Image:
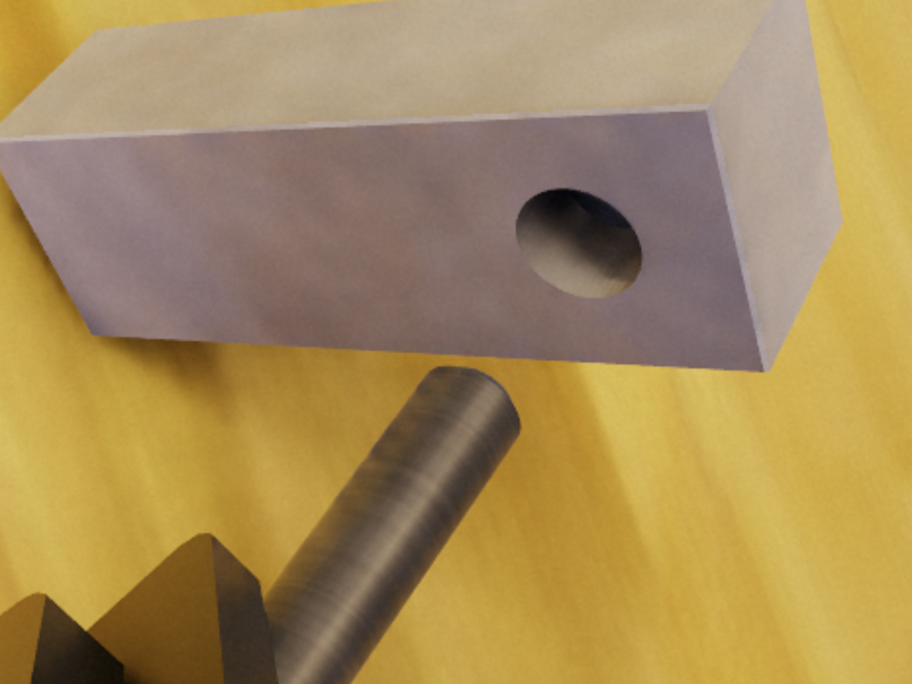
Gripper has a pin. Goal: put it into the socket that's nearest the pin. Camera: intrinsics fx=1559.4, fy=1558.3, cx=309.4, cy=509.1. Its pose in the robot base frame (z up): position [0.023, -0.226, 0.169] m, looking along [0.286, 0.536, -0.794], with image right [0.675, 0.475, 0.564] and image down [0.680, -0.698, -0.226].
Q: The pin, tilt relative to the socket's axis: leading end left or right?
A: Right

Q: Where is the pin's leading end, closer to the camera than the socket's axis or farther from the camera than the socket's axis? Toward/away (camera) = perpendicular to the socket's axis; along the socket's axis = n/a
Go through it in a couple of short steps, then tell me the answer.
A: Leading end at (479, 396), socket at (577, 244)
Gap along the axis ≈ 19.0 mm
Pushed straight in, it lands at (561, 266)
Its miss has a component of 27.4 px farther from the camera
Scale that way ≈ 7.6 px/mm
Offset = 27.4 / 7.6 = 3.6 mm
Final answer: Farther

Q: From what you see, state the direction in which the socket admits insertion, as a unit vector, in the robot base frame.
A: [0.00, 1.00, 0.00]

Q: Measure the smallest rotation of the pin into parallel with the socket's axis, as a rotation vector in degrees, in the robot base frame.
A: [-5, 0, 0]

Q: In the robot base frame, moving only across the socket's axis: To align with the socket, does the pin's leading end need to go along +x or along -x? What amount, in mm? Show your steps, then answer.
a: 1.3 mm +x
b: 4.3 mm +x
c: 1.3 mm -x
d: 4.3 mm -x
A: Move right ≈ 0.2 mm, along [0.92, 0.00, 0.40]
Move farther from the camera ≈ -3.6 mm, along [0.40, 0.00, -0.92]
x: 0.2 × 0.92 + -3.6 × 0.4 = -1.3 mm
Final answer: c

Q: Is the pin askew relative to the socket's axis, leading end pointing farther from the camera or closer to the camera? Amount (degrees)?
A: Closer, 5 deg

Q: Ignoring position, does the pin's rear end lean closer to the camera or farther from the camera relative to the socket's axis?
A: Farther

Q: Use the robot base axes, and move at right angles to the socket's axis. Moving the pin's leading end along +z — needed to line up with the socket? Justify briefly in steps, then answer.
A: Move right ≈ 0.2 mm, along [0.92, 0.00, 0.40]
Move farther from the camera ≈ -3.6 mm, along [0.40, 0.00, -0.92]
z: 0.2 × 0.4 + -3.6 × -0.92 = 3.4 mm
Final answer: Yes
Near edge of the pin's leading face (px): (496, 368)
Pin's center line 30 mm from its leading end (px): (302, 646)
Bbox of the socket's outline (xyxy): [515, 188, 642, 298]
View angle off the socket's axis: 44 deg
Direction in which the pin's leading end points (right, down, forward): [0.53, -0.71, 0.46]
